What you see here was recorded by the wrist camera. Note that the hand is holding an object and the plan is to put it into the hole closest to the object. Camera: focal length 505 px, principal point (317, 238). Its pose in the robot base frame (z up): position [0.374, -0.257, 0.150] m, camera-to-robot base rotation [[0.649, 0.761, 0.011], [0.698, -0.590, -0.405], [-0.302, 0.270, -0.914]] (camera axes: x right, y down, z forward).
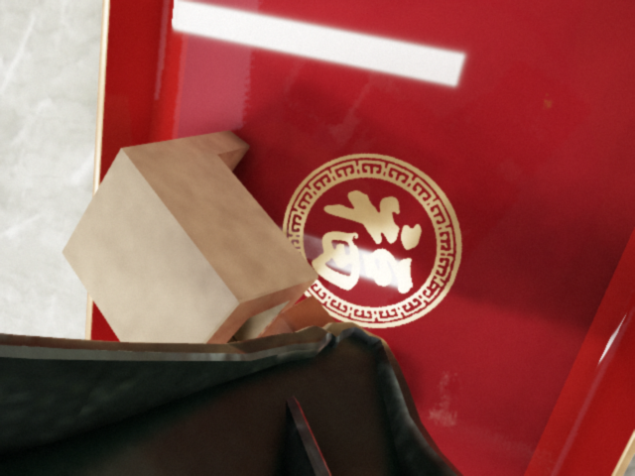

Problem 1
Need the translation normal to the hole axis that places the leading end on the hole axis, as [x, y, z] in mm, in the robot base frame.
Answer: [2.2, -10.0, -3.1]
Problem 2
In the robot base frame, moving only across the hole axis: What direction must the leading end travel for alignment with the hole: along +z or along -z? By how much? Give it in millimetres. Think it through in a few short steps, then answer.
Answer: Move right ≈ -6.2 mm, along [0.05, 0.82, -0.58]
Move farther from the camera ≈ 8.6 mm, along [0.29, -0.56, -0.77]
z: -6.2 × -0.58 + 8.6 × -0.77 = -3.0 mm
So: -z, 3.0 mm
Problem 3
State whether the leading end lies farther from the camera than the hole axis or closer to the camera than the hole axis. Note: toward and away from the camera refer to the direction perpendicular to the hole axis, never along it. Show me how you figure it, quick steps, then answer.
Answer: Leading end at (273, 324), hole at (247, 334)
Gap along the axis ≈ 4.0 mm
Pushed straight in, it lands at (263, 311)
Its miss has a component of 8.6 px closer to the camera
Scale that way ≈ 1.0 px/mm
Offset = 8.6 / 1.0 = 8.6 mm
So: closer
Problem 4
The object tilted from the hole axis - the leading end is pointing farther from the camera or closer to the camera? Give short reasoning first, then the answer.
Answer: Leading end at (273, 324)
10 mm back along its center line: (300, 359)
If it were straight, that would be at (301, 359)
The difference has a component of 0.4 px closer to the camera
At about 0.6 px/mm, that's 0.4 / 0.6 = 0.7 mm
Its back end leans asin(0.7 / 10) = 4° that way, so its leading end points farther from the camera
So: farther
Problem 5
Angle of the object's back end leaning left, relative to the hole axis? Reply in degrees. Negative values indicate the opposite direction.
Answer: 0
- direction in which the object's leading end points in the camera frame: [-0.62, -0.70, 0.35]
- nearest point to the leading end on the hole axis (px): (257, 347)
